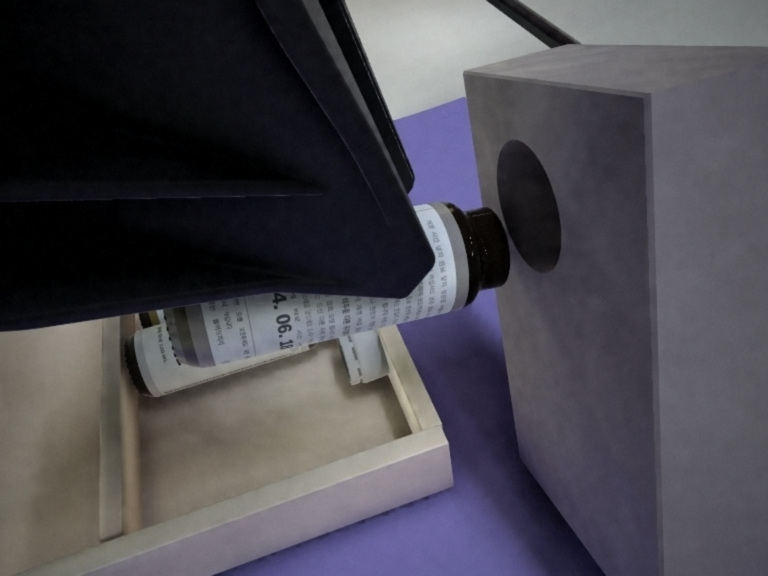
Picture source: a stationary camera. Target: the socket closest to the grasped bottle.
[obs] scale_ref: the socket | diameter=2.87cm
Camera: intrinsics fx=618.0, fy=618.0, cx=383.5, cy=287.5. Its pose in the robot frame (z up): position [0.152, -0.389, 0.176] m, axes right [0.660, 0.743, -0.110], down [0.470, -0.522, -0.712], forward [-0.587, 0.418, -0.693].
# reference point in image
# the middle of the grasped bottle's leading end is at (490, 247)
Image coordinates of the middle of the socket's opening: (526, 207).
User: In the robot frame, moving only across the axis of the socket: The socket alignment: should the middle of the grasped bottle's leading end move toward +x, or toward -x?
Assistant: +x
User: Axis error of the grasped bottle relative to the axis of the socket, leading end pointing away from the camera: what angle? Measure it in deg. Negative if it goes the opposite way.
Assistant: 6
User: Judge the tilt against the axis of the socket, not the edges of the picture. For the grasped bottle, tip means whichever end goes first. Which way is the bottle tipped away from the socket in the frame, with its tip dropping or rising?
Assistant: dropping
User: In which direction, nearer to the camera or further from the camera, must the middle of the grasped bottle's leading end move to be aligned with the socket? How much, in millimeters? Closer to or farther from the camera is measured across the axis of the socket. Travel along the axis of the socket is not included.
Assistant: Nearer, 10.0 mm
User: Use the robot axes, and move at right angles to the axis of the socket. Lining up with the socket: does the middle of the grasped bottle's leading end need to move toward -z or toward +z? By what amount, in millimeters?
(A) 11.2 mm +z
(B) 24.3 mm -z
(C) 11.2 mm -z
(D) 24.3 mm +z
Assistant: A
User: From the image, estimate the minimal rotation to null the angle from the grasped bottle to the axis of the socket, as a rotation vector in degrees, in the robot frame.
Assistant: [7, -3, -1]
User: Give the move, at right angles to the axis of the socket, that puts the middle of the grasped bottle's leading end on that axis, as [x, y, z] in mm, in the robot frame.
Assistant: [3.0, -1.3, 11.2]
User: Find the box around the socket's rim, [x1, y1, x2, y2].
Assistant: [496, 139, 561, 273]
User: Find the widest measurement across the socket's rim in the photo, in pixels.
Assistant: 138 px
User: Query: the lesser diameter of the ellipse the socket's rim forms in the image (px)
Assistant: 55 px
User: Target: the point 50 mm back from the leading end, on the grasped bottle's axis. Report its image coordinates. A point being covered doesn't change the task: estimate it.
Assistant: (269, 293)
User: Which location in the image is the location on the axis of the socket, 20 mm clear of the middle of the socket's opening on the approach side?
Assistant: (437, 233)
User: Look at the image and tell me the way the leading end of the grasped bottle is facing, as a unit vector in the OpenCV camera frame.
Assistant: [0.95, -0.20, 0.24]
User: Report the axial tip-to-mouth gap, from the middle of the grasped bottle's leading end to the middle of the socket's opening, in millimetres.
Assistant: 6.5 mm
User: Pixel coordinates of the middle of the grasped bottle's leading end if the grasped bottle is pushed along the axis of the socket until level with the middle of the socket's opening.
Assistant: (517, 239)
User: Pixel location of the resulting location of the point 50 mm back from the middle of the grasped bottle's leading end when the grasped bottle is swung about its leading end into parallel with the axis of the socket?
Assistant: (274, 312)
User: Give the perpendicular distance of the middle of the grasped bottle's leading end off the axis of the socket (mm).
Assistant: 11.6 mm
